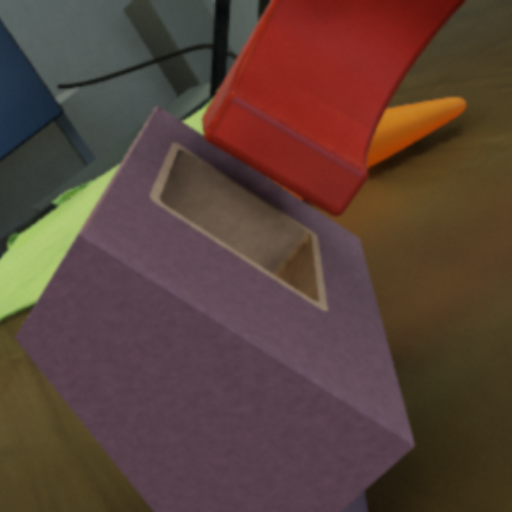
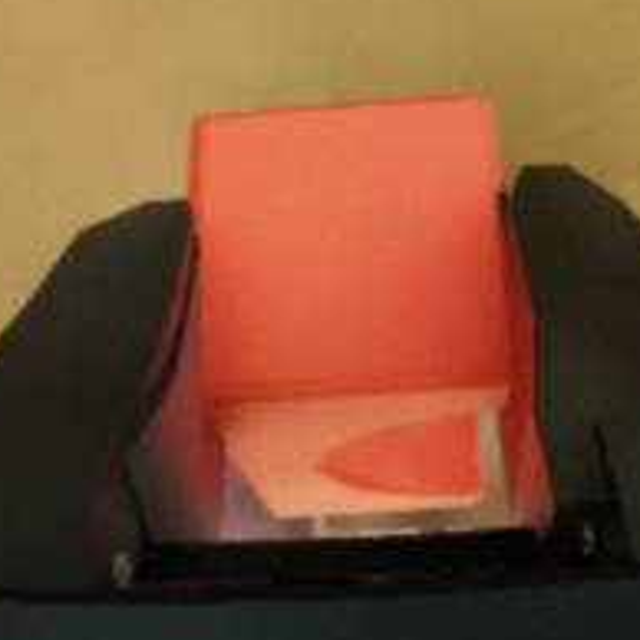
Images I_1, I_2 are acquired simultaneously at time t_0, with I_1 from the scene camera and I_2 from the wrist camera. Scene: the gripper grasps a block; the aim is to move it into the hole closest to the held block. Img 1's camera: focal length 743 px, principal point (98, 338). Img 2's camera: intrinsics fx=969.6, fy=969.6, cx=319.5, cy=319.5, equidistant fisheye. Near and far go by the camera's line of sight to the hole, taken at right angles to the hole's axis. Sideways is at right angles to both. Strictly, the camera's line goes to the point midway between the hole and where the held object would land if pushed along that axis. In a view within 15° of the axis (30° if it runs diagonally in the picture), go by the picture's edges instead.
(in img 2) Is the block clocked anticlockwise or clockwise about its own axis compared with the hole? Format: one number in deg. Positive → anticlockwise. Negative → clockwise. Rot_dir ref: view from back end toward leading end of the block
1
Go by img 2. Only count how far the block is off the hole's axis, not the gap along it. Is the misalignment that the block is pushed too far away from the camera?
No
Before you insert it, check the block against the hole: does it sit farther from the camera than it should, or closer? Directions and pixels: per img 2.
Closer
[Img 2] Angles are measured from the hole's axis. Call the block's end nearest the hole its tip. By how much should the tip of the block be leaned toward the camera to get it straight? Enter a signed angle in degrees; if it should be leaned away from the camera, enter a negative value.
6°
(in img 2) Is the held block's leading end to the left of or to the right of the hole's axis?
Left
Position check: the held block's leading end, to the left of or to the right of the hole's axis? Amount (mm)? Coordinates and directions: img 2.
Left, 9.2 mm
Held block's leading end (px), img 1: (263, 167)
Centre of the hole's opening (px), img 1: (243, 218)
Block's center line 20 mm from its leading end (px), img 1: (322, 75)
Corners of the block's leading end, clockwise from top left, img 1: (199, 121), (314, 189), (339, 221), (201, 139)
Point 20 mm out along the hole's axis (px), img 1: (308, 132)
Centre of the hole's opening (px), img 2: (432, 422)
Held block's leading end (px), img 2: (370, 413)
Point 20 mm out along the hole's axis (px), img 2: (455, 376)
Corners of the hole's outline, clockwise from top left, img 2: (319, 321), (527, 322), (547, 525), (324, 531)
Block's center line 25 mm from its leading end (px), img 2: (359, 357)
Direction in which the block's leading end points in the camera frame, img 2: [0.10, 0.36, 0.93]
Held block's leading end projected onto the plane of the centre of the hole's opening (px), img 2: (365, 429)
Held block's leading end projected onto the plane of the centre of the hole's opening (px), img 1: (240, 198)
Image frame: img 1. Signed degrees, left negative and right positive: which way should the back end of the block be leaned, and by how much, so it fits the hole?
+4°
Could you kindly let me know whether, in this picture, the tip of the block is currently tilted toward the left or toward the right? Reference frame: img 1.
The tip is tilted toward the right.
